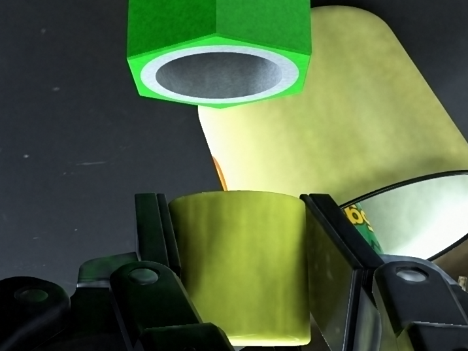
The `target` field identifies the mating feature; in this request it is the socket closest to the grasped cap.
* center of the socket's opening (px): (218, 77)
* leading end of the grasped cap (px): (235, 205)
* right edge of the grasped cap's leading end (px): (304, 205)
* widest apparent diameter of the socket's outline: 127 px
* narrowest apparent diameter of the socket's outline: 47 px
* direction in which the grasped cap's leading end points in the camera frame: [0.03, -0.96, 0.28]
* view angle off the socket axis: 68°
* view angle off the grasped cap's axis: 78°
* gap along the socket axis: 34 mm
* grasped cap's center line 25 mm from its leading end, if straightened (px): (235, 320)
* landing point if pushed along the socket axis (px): (234, 62)
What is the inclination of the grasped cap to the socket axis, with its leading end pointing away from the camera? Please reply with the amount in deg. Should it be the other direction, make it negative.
1
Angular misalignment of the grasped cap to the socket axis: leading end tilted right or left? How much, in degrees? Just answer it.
left, 1°
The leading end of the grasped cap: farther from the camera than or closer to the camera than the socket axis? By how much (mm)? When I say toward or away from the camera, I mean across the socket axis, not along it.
closer, 9 mm
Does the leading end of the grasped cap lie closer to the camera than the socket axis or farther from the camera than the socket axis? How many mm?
closer, 9 mm
